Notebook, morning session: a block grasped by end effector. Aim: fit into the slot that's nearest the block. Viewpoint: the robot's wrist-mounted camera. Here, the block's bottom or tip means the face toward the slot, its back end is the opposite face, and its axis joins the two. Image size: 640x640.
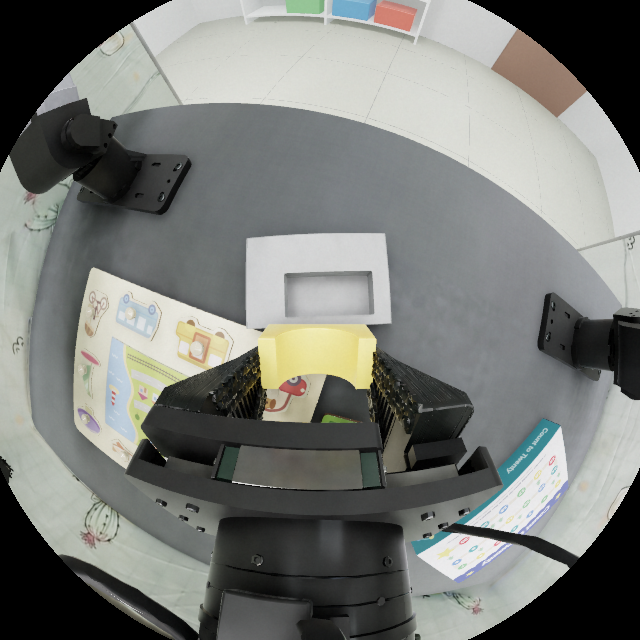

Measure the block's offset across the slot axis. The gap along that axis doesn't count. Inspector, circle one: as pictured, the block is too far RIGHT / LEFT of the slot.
Left

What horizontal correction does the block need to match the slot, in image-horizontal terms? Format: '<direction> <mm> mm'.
right 8 mm

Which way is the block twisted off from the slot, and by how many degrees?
Clockwise, 2.1°

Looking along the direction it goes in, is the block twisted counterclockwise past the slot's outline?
No.

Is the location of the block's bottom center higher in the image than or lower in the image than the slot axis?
Lower

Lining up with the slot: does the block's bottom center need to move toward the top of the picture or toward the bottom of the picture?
Up

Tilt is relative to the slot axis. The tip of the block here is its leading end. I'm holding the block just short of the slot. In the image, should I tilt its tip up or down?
Down

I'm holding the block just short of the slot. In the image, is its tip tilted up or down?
Up
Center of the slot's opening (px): [329, 293]
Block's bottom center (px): [317, 346]
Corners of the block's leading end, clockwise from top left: [268, 323], [365, 323], [363, 367], [271, 367]
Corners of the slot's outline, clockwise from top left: [283, 273], [372, 270], [374, 314], [284, 317]
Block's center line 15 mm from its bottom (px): [317, 356]
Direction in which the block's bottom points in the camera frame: [-0.01, -0.23, 0.97]
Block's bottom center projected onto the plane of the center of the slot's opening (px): [317, 345]
